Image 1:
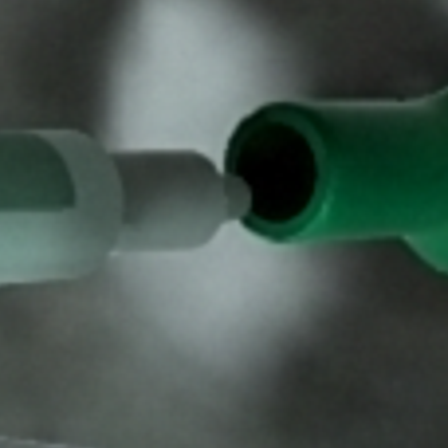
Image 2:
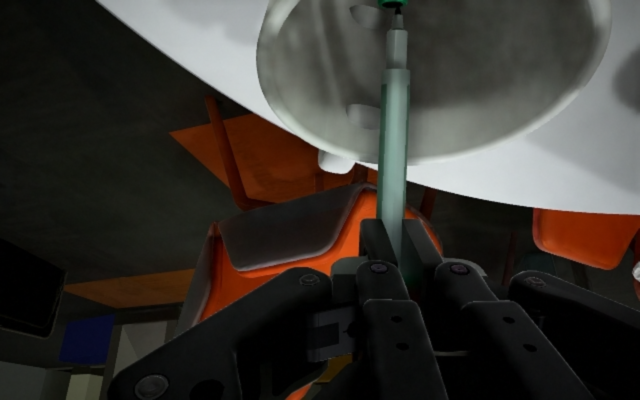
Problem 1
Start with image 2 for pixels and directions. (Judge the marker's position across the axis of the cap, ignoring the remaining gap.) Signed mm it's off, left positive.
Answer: -2.0 mm
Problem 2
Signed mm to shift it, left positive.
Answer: 2.0 mm
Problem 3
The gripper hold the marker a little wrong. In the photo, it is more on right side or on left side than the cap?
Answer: Right side
